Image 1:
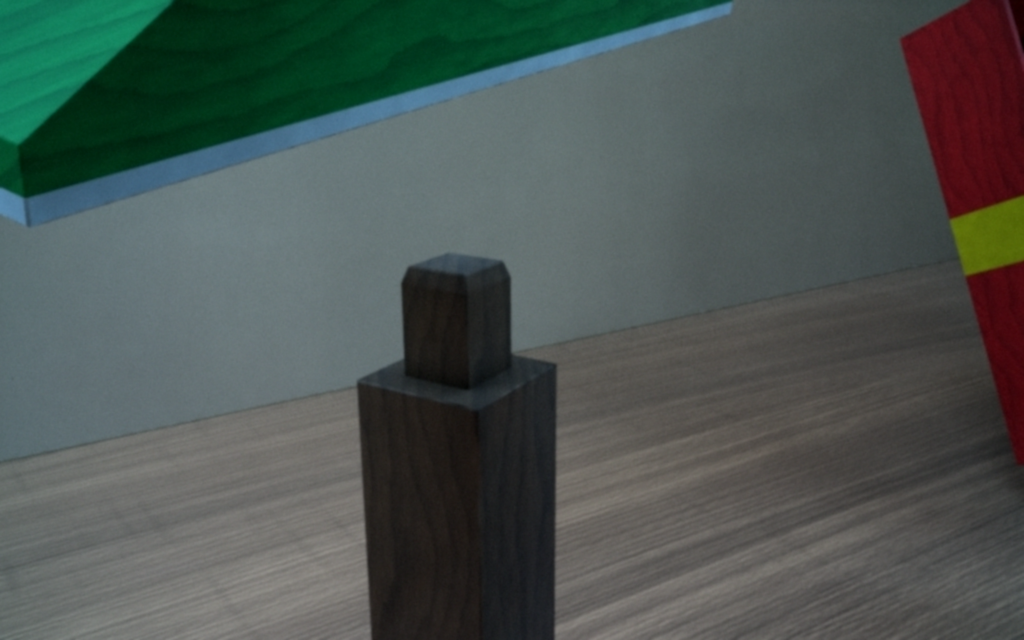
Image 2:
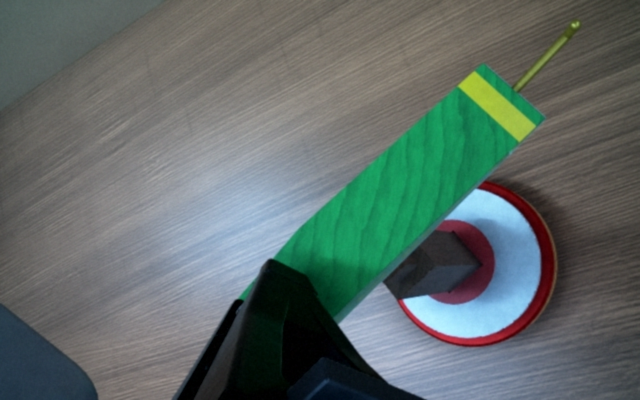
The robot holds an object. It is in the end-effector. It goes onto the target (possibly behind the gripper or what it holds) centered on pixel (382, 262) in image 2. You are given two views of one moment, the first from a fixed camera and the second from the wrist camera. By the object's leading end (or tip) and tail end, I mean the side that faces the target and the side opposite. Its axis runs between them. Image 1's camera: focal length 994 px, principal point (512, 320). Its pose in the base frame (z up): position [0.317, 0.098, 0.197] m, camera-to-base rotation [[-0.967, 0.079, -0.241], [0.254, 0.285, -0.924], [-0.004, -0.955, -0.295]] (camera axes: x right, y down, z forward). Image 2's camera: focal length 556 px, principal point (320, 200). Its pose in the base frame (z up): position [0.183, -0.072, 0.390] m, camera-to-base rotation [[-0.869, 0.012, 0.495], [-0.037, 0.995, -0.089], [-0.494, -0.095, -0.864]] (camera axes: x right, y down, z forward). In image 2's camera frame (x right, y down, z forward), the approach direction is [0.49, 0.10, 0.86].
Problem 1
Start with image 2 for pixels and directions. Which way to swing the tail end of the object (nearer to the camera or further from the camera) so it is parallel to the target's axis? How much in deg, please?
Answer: 3° further
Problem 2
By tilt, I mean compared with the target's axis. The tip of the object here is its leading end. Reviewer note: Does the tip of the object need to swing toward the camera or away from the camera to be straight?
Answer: The tip needs to swing 3° toward the camera.
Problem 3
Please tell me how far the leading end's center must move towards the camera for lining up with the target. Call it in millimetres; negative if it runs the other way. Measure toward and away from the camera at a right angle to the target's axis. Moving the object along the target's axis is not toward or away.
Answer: -1.7
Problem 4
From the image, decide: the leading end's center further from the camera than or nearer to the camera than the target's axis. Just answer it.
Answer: nearer
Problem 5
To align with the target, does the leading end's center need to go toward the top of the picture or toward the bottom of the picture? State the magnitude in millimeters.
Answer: 0.2 mm down
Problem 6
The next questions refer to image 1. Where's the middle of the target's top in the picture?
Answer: (456, 262)
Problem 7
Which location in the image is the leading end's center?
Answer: (461, 57)
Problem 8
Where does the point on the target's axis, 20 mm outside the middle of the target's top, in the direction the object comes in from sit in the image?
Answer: (453, 147)
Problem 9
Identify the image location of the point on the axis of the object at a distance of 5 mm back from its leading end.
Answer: (464, 26)
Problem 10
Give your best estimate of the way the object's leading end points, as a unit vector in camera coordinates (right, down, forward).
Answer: [-0.12, 0.87, 0.47]
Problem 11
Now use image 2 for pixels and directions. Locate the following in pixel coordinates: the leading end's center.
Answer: (352, 262)
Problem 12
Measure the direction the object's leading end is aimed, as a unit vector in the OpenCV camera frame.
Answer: [0.43, -0.12, 0.90]
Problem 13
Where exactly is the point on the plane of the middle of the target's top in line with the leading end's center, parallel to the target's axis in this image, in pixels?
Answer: (386, 262)
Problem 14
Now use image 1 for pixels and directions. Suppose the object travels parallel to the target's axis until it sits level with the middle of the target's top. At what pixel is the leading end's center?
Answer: (465, 261)
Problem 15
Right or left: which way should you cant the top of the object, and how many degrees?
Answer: Left, 6 degrees
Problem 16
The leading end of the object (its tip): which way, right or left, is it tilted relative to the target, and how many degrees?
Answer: Left, 6°
